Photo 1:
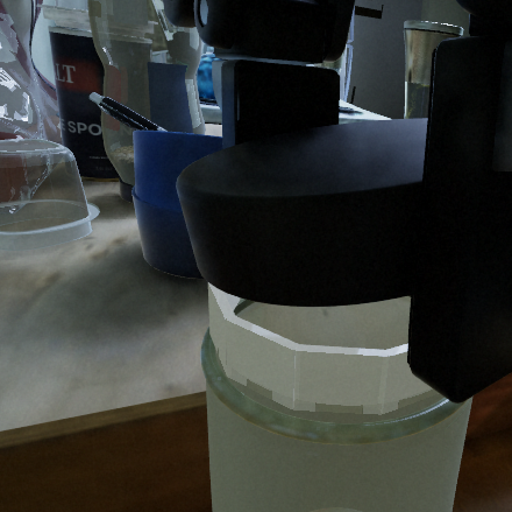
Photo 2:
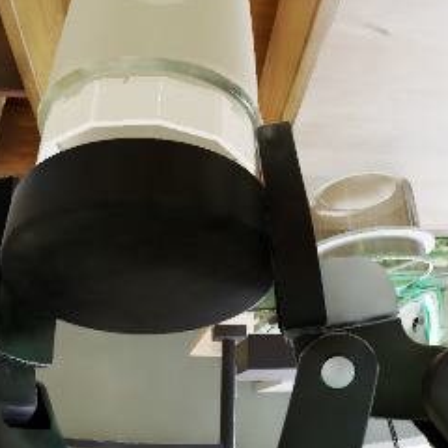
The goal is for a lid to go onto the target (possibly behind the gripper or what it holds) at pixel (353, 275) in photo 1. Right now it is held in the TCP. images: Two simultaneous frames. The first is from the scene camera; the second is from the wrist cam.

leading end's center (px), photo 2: (141, 226)
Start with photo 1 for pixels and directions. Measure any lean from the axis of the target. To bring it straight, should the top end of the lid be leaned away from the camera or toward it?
Lean it 2.1 degrees away from the camera.
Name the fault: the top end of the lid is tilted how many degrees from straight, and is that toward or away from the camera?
2.1 degrees toward the camera
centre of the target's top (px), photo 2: (144, 183)
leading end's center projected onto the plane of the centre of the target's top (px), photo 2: (144, 186)
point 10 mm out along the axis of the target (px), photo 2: (141, 229)
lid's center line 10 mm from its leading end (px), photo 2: (139, 271)
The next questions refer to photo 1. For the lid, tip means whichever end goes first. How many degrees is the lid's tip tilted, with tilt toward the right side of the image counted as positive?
11.8°
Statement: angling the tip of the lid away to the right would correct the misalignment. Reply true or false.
false
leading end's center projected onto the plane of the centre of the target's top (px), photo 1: (358, 274)
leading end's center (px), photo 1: (363, 225)
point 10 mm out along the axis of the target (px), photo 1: (357, 219)
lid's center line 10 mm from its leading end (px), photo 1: (355, 166)
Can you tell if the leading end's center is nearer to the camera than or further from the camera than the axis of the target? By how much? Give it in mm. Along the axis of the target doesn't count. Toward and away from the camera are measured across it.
0 mm
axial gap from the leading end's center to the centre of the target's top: 9 mm
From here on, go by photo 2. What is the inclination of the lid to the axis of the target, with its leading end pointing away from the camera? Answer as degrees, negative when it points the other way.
11.9
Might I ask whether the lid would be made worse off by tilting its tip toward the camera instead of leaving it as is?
No
